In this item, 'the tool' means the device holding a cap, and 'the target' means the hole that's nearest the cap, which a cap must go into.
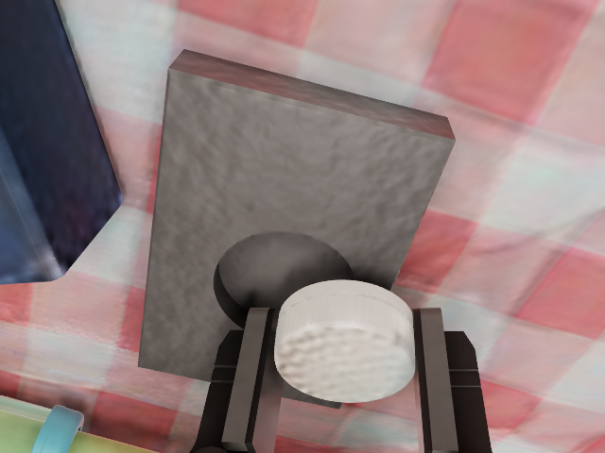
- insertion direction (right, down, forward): [0.07, -0.55, 0.83]

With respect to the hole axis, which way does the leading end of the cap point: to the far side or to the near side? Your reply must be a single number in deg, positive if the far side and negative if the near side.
-10

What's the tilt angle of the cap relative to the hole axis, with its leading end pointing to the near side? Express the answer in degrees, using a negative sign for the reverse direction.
10
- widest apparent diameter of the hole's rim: 144 px
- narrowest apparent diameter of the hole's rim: 110 px
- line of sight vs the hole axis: 40°
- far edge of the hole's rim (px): [282, 341]
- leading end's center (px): [346, 324]
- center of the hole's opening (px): [284, 290]
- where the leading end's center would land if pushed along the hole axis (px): [346, 298]
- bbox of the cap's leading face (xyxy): [279, 279, 414, 362]
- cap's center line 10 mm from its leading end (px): [344, 356]
